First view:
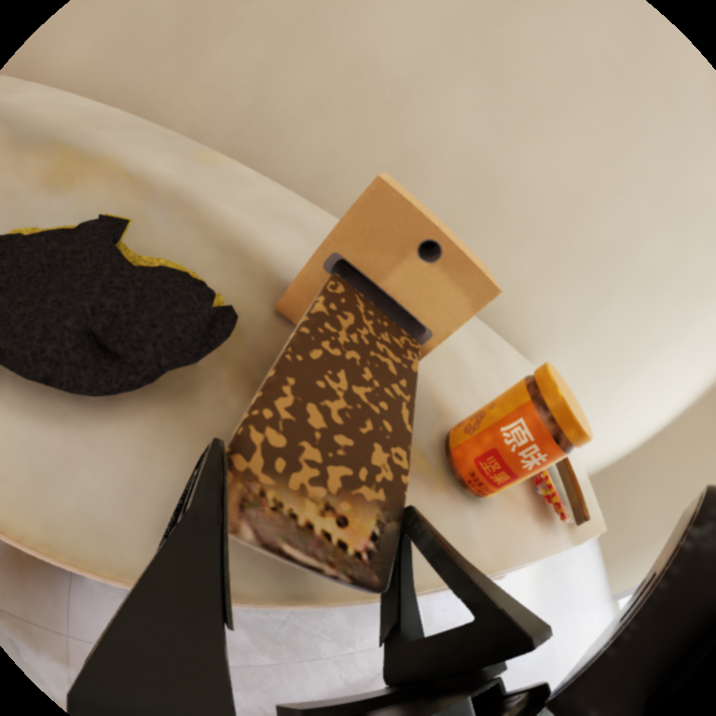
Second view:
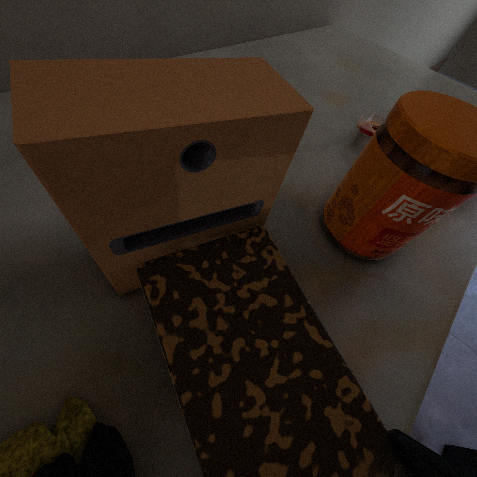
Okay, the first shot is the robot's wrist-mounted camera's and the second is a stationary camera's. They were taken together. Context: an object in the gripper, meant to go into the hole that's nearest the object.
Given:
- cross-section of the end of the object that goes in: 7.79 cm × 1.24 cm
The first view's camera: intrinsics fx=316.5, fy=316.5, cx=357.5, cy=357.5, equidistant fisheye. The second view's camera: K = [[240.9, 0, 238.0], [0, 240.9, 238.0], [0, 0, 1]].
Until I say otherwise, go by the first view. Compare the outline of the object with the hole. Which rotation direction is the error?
Clockwise

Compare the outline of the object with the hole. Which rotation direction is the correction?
Counterclockwise

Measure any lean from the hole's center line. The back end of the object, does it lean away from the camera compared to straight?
Yes

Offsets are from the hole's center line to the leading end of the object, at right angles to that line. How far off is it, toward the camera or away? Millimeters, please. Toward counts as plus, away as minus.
-4.2 mm

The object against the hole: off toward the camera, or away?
away

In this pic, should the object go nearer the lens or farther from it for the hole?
Nearer
